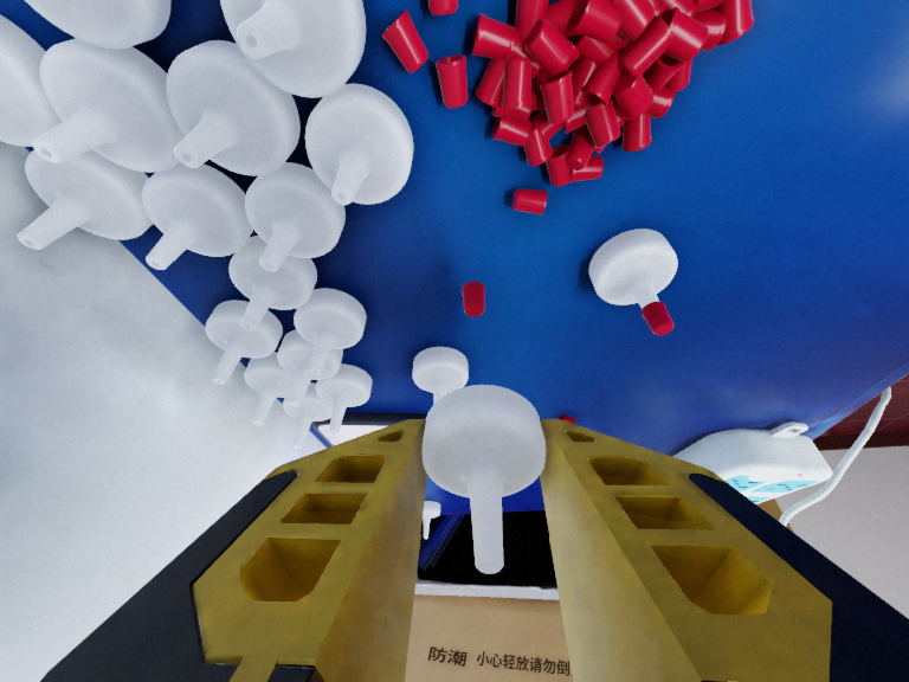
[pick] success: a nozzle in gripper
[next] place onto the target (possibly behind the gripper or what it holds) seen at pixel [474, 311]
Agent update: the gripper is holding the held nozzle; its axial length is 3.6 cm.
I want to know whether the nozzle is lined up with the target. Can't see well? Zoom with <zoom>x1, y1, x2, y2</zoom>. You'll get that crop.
<zoom>320, 210, 640, 530</zoom>
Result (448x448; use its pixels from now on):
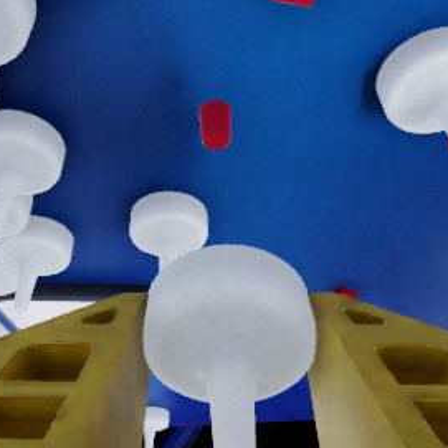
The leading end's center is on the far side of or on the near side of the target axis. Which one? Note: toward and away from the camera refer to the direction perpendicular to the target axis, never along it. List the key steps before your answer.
Leading end at [226, 307], target at [216, 141]
Gap along the axis ≈ 39.1 mm
Pushed straight on, it lands at [218, 164]
Its miss has a component of 22.5 px to the far side
Scale that way ≈ 2.83 px/mm
Offset = 22.5 / 2.83 = 8.0 mm
Answer: Far side
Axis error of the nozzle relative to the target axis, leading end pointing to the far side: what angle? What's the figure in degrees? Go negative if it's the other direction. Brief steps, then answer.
If it were straight, the nozzle would be seen about 64° from end-on
It's seen about 45° from end-on
Its rear end leans 64 - 45 = 19° to the near side, so its leading end points to the far side
Answer: 19
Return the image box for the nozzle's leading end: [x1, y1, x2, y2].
[146, 243, 308, 361]
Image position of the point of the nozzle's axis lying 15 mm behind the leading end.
[230, 370]
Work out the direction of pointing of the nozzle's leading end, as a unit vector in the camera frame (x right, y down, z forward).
[0.03, -0.51, 0.86]
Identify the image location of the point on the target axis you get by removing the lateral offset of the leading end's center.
[225, 288]
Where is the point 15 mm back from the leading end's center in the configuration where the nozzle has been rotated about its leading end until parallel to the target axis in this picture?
[231, 384]
